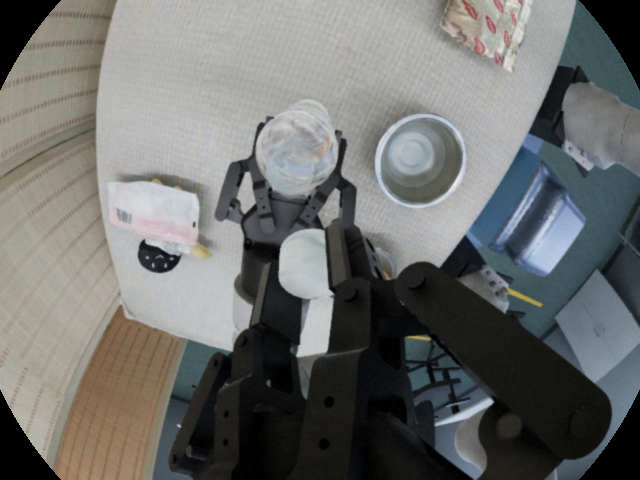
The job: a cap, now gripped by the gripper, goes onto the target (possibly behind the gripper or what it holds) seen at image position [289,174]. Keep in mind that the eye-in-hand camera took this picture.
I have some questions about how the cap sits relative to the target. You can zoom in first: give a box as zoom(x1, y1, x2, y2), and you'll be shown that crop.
zoom(190, 80, 400, 290)
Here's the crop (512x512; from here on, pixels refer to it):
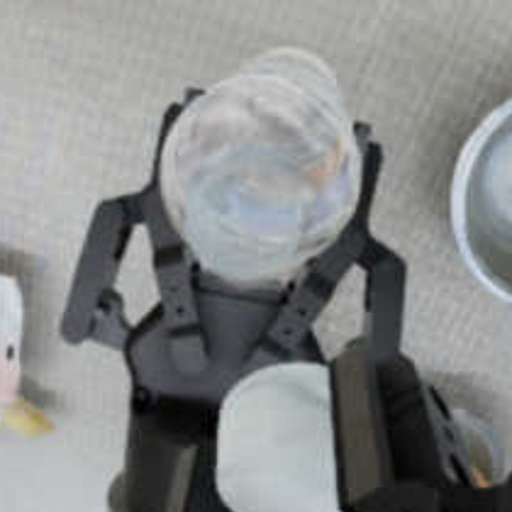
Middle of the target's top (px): (242, 229)
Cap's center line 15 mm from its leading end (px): (300, 483)
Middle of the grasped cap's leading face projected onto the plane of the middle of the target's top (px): (300, 341)
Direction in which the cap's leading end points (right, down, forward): [-0.05, -0.65, 0.76]
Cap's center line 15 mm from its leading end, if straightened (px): (296, 479)
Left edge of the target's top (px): (185, 223)
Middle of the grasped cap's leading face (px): (298, 424)
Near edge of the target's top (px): (248, 173)
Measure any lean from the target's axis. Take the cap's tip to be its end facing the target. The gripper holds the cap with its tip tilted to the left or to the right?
The tip is tilted to the left.
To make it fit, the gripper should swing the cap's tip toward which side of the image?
Right
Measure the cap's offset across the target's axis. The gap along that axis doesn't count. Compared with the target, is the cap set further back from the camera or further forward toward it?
Further back
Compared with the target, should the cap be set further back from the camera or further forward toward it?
Further forward
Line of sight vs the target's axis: 21°
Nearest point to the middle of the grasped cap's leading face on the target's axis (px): (224, 294)
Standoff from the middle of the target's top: 31.0 mm
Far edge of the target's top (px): (237, 281)
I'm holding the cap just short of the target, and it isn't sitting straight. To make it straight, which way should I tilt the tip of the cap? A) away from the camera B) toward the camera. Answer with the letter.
A
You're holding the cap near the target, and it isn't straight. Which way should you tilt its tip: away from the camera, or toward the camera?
away
